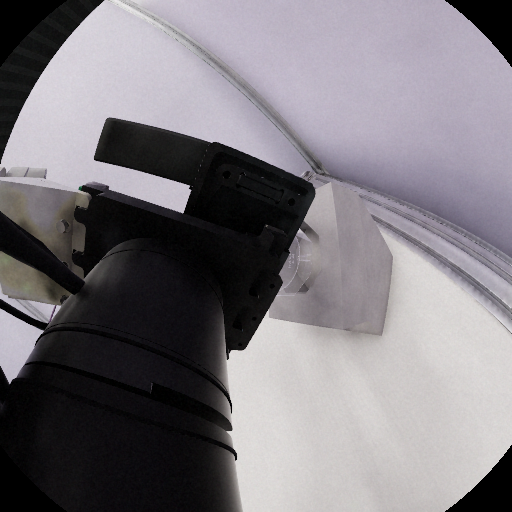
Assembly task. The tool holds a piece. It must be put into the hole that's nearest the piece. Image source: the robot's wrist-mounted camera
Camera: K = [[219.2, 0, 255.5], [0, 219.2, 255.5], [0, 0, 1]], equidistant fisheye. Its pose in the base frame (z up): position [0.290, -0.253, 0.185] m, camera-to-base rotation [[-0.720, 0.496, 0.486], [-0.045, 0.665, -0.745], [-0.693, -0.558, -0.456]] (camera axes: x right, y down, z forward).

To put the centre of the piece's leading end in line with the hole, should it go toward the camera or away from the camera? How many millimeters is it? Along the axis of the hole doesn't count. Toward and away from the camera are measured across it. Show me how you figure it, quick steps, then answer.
Leading end at (287, 261), hole at (293, 257)
Gap along the axis ≈ 14.5 mm
Pushed straight in, it lands at (299, 262)
Its miss has a component of 5.8 px toward the camera
Scale that way ≈ 0.68 px/mm
Offset = 5.8 / 0.68 = 8.5 mm
Final answer: 8.5 mm away
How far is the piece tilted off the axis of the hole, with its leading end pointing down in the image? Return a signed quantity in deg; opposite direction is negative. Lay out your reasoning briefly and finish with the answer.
Leading end at (287, 261)
10 mm back along its center line: (279, 259)
If it were straight, that would be at (278, 261)
The difference has a component of 1.7 px up in the image
At about 1.13 px/mm, that's 1.7 / 1.13 = 1.5 mm
Its tail end leans asin(1.5 / 10) = 9° that way, so its leading end points down in the image
Final answer: +9
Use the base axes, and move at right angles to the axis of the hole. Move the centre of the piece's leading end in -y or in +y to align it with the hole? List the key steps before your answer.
Move down in the image ≈ -4.5 mm, along [0.51, 0.67, -0.53]
Move away from the camera ≈ 8.5 mm, along [0.78, -0.62, -0.04]
y: -4.5 × 0.67 + 8.5 × -0.62 = -8.3 mm
Final answer: -y
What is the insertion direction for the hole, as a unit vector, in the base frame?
[-0.36, -0.39, -0.85]
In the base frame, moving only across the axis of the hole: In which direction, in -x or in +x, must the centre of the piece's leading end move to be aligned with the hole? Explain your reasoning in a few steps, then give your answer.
Move down in the image ≈ -4.5 mm, along [0.51, 0.67, -0.53]
Move away from the camera ≈ 8.5 mm, along [0.78, -0.62, -0.04]
x: -4.5 × 0.51 + 8.5 × 0.78 = 4.3 mm
Final answer: +x
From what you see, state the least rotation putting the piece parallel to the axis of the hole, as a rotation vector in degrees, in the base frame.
[-7, 6, 0]
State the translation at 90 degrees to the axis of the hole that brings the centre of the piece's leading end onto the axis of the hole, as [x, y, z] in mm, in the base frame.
[4.3, -8.4, 2.1]
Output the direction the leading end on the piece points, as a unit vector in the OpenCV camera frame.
[0.84, 0.19, 0.50]
